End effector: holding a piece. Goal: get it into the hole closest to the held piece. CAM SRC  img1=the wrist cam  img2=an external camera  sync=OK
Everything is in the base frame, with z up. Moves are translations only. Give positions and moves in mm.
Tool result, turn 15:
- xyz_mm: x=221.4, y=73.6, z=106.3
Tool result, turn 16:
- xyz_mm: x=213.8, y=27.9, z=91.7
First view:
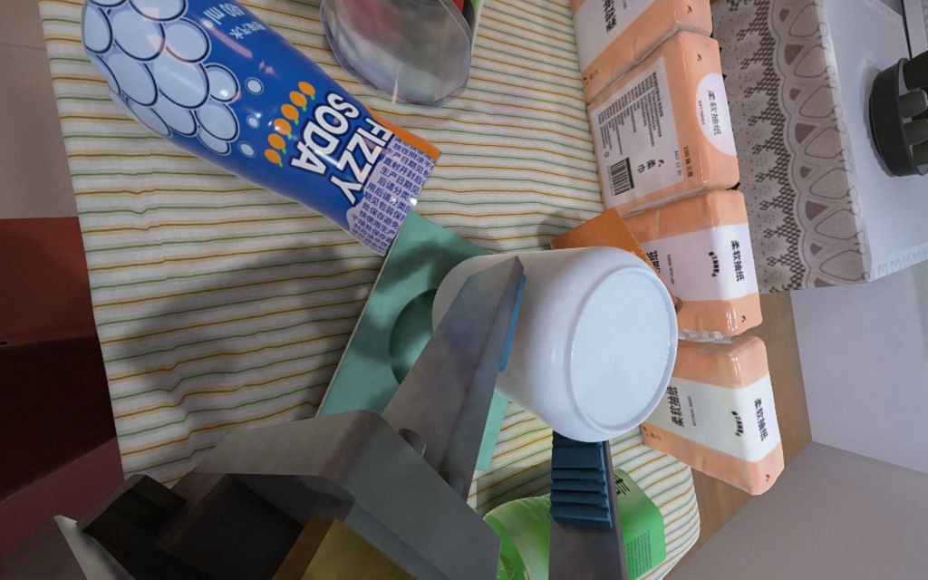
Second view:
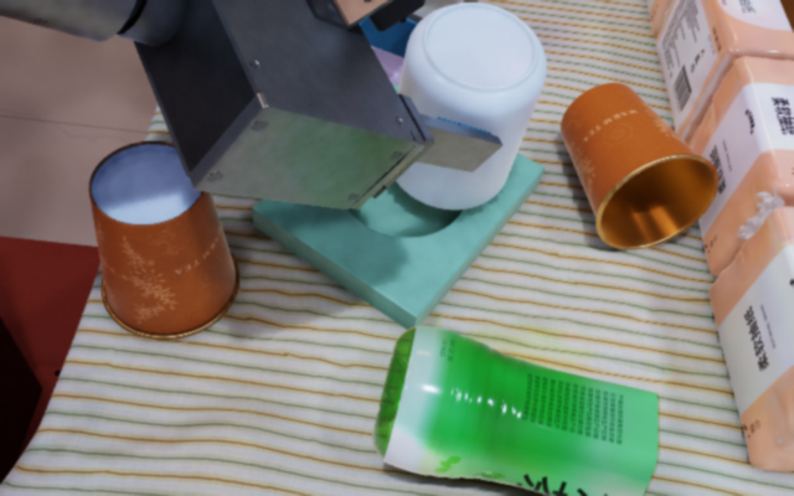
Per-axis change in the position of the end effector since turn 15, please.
x=-7.6, y=-45.7, z=-14.6
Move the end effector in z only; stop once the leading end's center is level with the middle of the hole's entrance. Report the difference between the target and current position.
x=0.0, y=0.0, z=-10.8
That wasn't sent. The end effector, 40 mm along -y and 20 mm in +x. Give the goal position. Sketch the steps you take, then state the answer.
Now at x=213.8, y=27.9, z=91.7
Move by x=20.0, y=-40.0, z=0.0
x: 213.8 + 20.0 = 233.8
y: 27.9 - 40.0 = -12.1
z: 91.7 + 0.0 = 91.7
So: x=233.8, y=-12.1, z=91.7
